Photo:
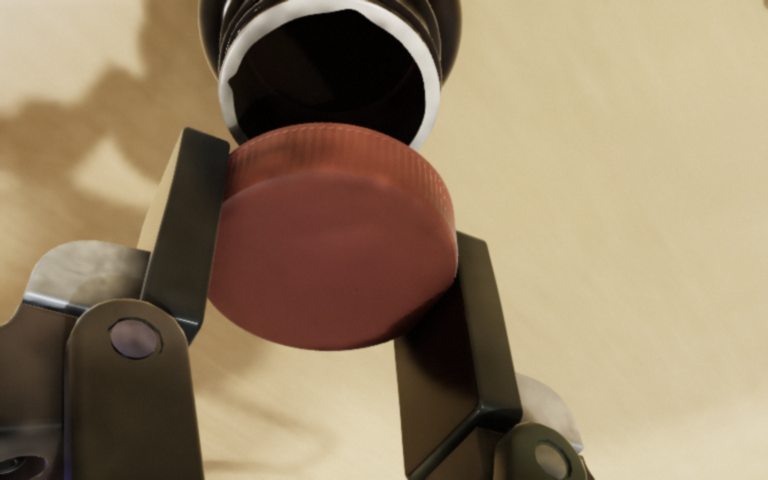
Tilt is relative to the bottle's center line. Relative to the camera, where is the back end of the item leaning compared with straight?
Away from the camera
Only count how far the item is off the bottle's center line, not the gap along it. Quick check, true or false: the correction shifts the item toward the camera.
True
